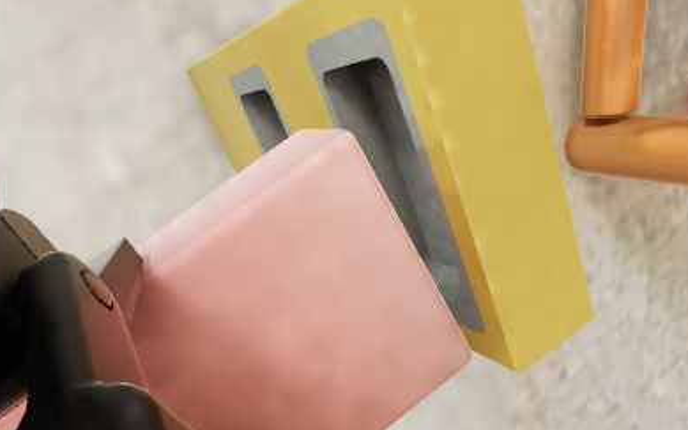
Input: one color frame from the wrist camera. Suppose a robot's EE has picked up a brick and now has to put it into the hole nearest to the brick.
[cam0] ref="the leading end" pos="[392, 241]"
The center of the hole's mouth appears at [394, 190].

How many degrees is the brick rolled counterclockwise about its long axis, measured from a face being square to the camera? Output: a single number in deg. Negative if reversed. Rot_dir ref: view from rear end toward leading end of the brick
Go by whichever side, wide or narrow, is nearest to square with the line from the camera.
-27
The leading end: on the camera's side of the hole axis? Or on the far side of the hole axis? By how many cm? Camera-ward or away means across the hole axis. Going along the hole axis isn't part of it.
1.33 cm to the camera's side
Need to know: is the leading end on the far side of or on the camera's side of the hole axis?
Camera's side
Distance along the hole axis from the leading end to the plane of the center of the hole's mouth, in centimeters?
1.39 cm
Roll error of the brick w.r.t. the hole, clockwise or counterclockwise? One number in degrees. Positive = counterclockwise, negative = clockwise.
1
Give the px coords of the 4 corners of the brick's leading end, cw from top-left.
[305, 125], [352, 124], [479, 358], [419, 320]
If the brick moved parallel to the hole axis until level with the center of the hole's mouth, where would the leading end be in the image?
[440, 211]
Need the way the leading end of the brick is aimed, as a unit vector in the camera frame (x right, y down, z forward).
[0.80, -0.60, 0.10]
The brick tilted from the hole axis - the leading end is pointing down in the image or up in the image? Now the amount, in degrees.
5° up
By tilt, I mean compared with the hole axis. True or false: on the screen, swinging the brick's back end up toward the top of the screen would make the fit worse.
False
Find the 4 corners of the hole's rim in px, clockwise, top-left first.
[319, 72], [383, 54], [470, 309], [401, 281]
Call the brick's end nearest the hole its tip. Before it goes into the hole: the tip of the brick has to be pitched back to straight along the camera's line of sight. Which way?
Away from the lens
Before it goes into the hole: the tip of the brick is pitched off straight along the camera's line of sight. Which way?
Toward the lens
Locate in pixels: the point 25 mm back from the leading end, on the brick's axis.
[302, 310]
